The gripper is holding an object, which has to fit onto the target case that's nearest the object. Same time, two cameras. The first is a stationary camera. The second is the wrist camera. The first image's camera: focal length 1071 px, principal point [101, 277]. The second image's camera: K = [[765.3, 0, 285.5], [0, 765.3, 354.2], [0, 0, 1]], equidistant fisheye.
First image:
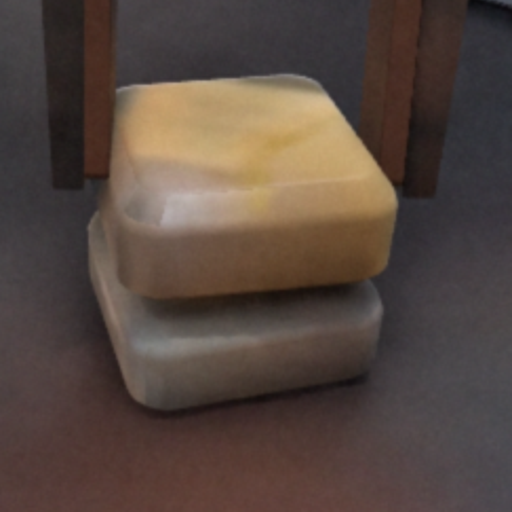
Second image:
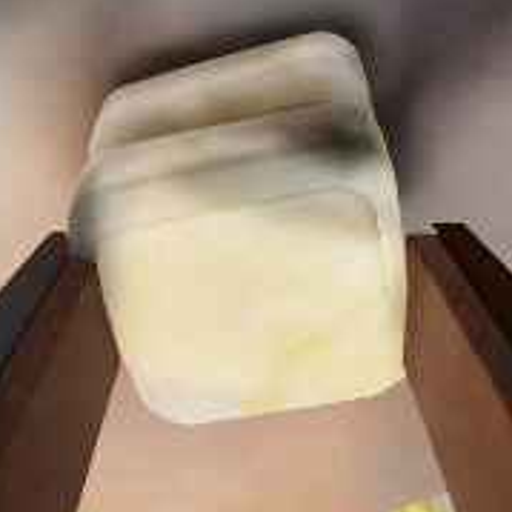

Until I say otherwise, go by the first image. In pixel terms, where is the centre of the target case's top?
[228, 238]

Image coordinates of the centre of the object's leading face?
[228, 219]

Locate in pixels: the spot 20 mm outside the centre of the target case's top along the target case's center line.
[237, 104]

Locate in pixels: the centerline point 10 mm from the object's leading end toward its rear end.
[233, 151]

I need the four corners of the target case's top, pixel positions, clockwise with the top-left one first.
[95, 192], [296, 164], [380, 291], [147, 327]

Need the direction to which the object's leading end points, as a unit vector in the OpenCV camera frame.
[0.01, 0.81, 0.58]

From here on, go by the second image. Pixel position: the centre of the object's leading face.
[252, 246]

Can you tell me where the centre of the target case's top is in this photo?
[253, 225]

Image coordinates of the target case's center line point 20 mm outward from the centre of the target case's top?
[253, 344]

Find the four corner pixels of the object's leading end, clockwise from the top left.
[68, 156], [374, 90], [407, 326], [159, 370]

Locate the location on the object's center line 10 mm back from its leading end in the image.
[252, 301]

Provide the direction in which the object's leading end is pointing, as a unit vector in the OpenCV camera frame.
[-0.04, -0.69, 0.72]

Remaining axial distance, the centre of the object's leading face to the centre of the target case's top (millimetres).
3.4 mm

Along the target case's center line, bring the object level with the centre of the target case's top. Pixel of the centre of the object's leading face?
[252, 229]

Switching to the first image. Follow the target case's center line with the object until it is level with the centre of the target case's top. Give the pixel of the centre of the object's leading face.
[227, 240]

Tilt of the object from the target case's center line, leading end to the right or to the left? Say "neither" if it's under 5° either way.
neither

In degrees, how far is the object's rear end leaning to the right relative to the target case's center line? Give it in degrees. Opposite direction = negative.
0

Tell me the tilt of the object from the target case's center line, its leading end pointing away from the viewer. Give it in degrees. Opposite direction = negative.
-3

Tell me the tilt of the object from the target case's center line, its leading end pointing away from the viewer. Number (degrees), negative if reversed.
-3

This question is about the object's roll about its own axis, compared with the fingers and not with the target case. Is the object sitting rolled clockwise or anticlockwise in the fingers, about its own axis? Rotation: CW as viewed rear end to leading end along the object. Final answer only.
Anticlockwise

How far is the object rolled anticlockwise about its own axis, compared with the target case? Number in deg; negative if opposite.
-4
